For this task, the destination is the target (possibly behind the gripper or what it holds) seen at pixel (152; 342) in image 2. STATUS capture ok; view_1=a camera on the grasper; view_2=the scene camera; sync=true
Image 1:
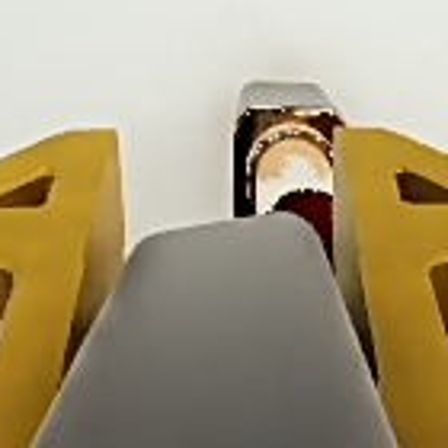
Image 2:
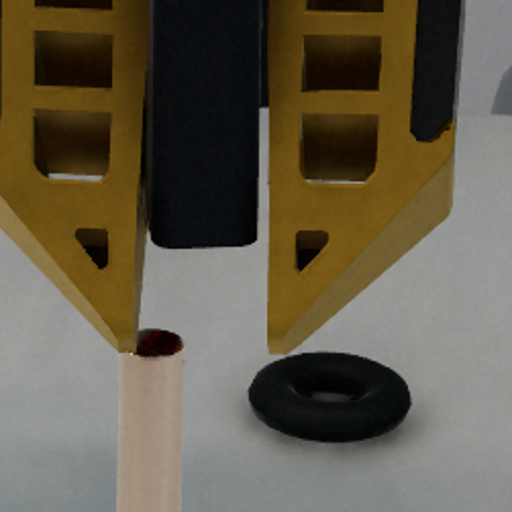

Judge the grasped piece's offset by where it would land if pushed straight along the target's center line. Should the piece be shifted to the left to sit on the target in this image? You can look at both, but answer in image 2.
Yes

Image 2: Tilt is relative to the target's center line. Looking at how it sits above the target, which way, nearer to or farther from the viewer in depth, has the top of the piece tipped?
Toward the viewer

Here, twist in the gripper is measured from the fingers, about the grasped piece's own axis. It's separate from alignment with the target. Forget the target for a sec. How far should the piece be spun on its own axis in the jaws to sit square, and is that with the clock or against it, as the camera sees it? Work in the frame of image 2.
9 degrees with the clock

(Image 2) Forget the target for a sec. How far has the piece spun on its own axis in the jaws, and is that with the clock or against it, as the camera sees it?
9 degrees against the clock

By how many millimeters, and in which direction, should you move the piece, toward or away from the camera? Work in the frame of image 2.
2 mm toward the camera
